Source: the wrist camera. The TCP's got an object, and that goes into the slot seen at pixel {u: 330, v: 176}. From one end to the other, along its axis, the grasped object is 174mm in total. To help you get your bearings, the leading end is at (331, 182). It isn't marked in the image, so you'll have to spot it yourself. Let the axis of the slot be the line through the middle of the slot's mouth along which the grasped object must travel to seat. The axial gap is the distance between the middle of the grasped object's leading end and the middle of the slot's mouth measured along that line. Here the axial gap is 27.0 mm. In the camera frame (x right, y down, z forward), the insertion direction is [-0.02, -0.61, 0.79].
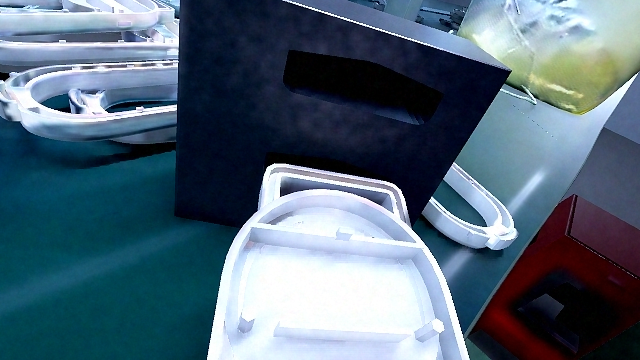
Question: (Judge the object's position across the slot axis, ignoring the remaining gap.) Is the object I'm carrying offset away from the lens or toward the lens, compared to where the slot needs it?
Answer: It's offset toward the lens.
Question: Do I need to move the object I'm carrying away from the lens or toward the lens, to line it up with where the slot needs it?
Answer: I need to move it away from the lens.
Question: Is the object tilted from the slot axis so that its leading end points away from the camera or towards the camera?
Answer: towards
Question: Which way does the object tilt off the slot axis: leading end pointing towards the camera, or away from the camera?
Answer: towards
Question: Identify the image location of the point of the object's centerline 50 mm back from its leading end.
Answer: (342, 334)
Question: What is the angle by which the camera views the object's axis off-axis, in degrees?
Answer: 50.3°
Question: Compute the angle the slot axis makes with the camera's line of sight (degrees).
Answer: 36.9°
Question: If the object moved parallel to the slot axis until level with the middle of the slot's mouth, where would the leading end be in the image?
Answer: (328, 142)
